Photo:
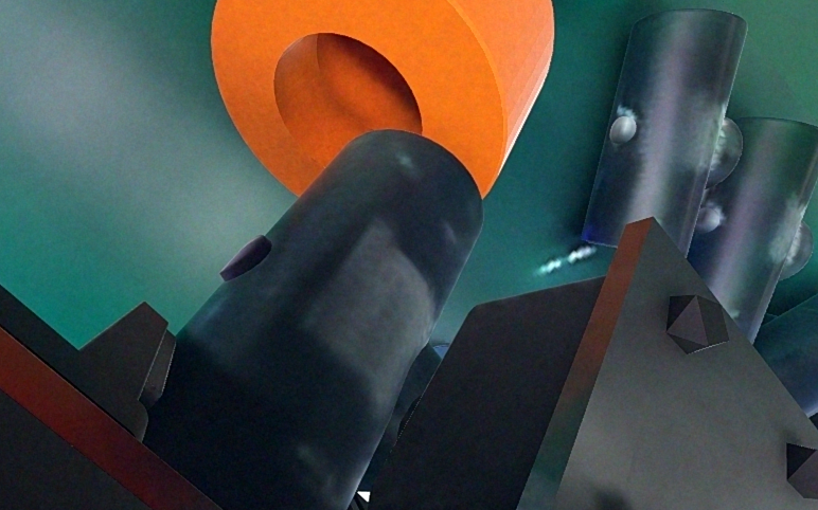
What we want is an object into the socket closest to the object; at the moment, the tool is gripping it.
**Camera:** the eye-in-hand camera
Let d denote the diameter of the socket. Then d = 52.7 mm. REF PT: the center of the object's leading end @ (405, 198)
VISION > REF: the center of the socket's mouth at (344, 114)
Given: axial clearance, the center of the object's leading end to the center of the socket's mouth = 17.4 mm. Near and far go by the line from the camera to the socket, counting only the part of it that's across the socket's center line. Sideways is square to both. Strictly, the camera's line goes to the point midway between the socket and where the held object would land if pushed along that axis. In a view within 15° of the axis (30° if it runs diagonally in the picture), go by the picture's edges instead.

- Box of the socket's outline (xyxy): [273, 32, 422, 181]
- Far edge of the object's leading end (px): (369, 237)
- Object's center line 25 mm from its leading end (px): (369, 252)
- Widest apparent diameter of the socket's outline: 170 px
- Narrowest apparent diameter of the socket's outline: 123 px
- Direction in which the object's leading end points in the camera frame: [0.46, -0.64, 0.61]
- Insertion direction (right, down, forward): [0.47, -0.69, 0.55]
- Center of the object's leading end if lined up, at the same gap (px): (317, 146)
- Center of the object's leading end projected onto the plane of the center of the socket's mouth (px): (428, 163)
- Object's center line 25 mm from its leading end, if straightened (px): (369, 257)
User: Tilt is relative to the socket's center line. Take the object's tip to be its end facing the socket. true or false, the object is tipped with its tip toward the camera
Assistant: false
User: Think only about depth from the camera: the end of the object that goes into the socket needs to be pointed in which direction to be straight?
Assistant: Toward the camera
